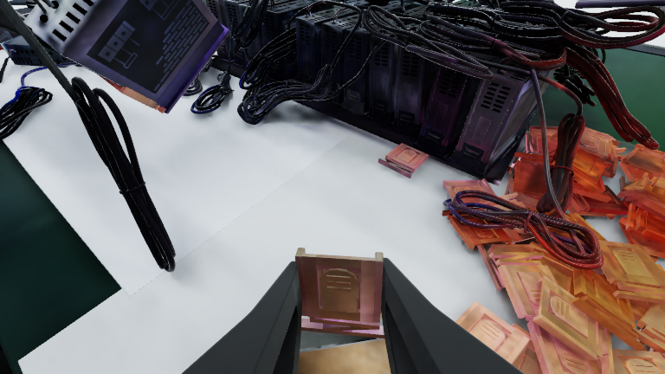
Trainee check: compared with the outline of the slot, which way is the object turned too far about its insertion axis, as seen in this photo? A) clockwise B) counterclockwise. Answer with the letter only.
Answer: A
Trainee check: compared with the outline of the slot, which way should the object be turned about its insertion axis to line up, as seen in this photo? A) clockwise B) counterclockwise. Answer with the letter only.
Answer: B
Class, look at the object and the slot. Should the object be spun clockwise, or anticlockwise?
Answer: anticlockwise
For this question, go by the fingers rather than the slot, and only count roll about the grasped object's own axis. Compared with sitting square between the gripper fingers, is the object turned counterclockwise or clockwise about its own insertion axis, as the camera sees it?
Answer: Clockwise
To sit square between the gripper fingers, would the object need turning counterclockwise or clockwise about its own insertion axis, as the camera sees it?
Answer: Counterclockwise
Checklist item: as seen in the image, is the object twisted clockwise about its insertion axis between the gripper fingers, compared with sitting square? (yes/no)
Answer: Yes
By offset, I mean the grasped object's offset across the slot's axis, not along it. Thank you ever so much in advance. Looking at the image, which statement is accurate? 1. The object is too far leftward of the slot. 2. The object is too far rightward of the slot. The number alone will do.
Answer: 2
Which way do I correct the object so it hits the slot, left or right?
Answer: left
